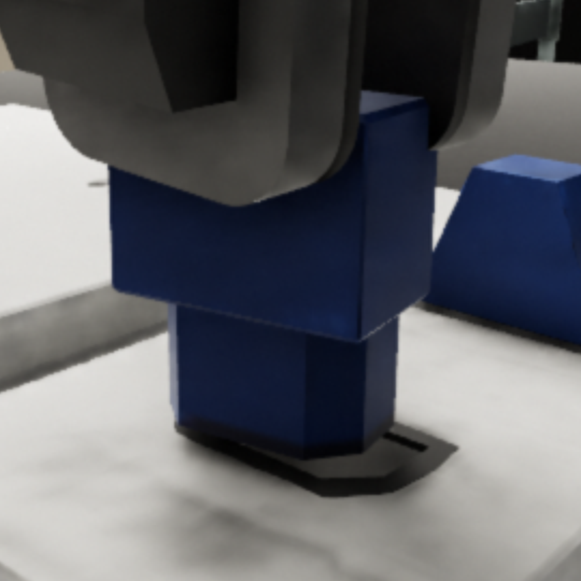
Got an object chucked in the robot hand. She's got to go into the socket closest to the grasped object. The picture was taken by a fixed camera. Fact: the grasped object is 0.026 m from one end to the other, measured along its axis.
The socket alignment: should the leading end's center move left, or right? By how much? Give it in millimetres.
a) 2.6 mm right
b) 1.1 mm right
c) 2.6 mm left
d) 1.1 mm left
a

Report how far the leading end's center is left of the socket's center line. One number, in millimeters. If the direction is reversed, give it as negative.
+2.6

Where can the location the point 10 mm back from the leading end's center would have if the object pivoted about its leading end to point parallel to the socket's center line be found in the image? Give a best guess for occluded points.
(271, 300)

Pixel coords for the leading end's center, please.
(269, 420)

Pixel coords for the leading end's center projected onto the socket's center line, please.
(303, 409)

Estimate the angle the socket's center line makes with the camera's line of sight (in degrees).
63

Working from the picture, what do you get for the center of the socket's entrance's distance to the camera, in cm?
8.4 cm

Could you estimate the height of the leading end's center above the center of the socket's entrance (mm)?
2.1

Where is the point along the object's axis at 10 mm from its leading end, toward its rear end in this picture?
(270, 299)

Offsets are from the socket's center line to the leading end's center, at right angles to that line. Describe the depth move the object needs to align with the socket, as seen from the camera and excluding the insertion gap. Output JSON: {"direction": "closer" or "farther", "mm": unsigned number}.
{"direction": "farther", "mm": 2.1}

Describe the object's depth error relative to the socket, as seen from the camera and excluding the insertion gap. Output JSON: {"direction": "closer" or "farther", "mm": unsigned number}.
{"direction": "closer", "mm": 2.1}

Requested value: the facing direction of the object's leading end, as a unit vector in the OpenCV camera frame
[-0.02, 0.96, 0.29]

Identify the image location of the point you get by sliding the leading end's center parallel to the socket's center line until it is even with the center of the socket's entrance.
(269, 444)

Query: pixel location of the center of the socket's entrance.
(302, 432)
